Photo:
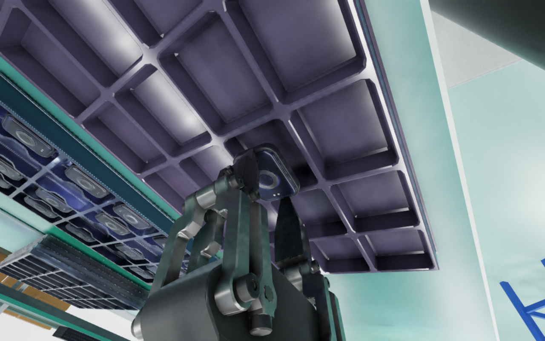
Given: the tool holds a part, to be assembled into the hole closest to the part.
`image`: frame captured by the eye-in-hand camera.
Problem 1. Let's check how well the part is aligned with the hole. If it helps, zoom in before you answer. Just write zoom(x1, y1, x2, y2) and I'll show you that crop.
zoom(160, 40, 350, 230)
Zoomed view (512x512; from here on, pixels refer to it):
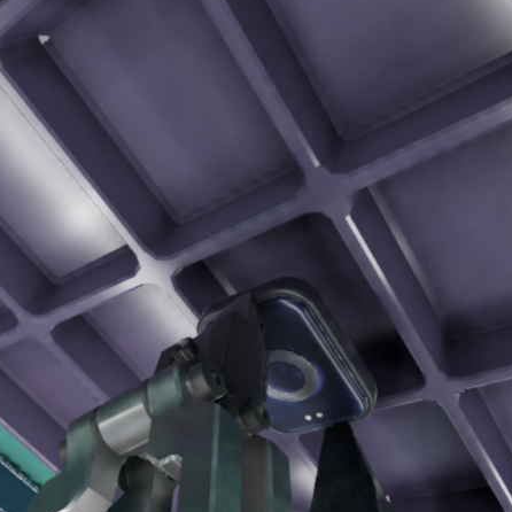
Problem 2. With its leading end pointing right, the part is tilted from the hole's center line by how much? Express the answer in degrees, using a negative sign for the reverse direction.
-1
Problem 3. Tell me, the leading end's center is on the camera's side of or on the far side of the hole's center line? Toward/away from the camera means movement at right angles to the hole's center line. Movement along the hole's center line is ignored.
far side
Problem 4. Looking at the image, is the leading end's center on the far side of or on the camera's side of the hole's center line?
far side
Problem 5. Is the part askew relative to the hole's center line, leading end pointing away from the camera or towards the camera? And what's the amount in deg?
away, 1°
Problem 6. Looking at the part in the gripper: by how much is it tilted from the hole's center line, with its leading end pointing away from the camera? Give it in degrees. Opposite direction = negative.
1
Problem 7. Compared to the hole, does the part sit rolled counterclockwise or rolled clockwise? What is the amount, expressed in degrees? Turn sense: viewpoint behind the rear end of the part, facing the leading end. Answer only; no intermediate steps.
clockwise, 1°
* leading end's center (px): [292, 353]
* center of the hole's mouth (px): [299, 332]
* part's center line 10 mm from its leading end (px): [284, 375]
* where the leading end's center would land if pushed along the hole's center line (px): [297, 338]
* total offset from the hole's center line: 2.6 mm
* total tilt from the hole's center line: 2°
